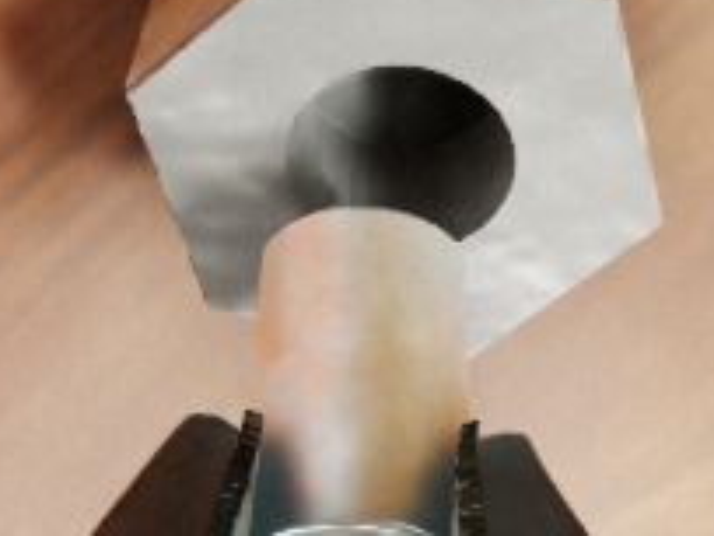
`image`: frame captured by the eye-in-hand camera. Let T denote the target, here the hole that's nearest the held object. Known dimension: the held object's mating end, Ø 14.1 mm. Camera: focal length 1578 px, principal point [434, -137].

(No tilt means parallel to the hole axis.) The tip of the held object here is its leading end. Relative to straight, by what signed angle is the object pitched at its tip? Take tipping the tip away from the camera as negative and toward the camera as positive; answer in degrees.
+18°
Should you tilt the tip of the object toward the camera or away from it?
away
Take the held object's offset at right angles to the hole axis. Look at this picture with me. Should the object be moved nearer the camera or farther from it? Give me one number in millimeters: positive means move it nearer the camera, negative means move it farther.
+5 mm
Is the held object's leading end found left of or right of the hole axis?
Left
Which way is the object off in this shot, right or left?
It's off to the left.
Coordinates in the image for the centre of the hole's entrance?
[399, 162]
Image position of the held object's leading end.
[364, 259]
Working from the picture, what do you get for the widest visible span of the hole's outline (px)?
233 px
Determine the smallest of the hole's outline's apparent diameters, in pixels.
188 px
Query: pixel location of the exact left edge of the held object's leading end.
[262, 255]
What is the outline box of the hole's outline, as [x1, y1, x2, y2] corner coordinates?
[283, 65, 516, 254]
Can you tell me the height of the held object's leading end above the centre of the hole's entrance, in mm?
5 mm
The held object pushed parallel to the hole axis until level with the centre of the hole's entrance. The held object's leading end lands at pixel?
[367, 213]
